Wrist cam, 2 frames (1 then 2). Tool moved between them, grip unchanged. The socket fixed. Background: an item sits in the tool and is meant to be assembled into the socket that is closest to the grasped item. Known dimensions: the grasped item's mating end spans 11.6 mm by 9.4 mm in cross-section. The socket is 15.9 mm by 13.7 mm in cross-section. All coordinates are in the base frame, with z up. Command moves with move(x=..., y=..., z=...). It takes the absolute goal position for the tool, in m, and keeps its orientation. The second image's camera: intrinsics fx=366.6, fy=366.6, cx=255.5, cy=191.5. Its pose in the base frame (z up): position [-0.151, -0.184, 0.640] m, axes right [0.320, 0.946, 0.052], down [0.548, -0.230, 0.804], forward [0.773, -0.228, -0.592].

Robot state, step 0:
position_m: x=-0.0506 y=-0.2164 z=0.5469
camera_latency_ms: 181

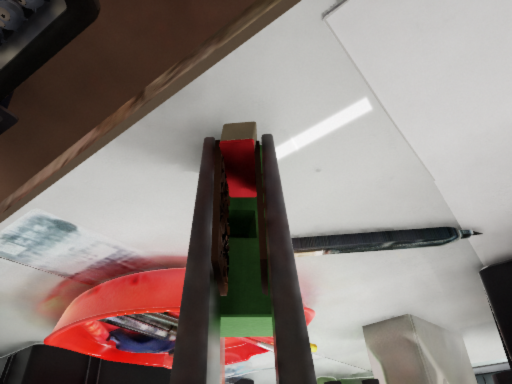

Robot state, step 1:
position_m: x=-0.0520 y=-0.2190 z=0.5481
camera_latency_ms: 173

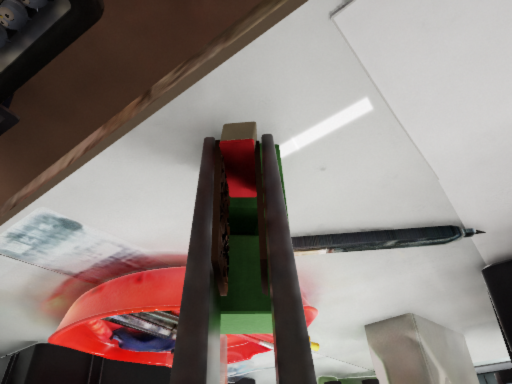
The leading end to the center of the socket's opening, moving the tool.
move(x=-0.0418, y=-0.2231, z=0.5570)
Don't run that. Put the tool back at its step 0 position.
move(x=-0.0506, y=-0.2164, z=0.5469)
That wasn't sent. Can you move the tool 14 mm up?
move(x=-0.0520, y=-0.2190, z=0.5621)
